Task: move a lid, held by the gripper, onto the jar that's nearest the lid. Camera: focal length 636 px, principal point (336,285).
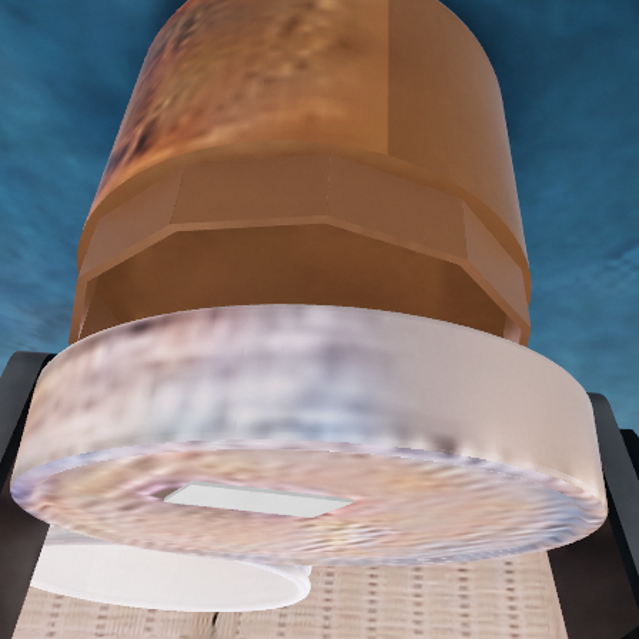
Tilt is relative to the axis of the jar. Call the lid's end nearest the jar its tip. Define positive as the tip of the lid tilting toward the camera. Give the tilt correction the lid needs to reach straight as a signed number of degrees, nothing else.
-5

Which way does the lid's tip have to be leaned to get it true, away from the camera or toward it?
Away

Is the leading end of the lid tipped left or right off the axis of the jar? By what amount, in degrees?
left, 1°

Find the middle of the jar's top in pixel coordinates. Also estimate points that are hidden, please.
(300,367)

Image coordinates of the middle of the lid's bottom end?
(315,430)

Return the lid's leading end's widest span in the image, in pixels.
553 px

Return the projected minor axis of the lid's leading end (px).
190 px

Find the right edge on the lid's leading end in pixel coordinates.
(570,443)

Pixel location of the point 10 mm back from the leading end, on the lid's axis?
(312,493)

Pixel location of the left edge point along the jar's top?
(72,350)

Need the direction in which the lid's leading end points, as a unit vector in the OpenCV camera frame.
[0.03, -0.86, 0.52]

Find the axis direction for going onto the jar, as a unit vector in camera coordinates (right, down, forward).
[0.04, -0.80, 0.59]

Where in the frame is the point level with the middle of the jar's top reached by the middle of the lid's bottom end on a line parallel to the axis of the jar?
(319,370)

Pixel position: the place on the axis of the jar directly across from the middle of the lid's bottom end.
(294,427)
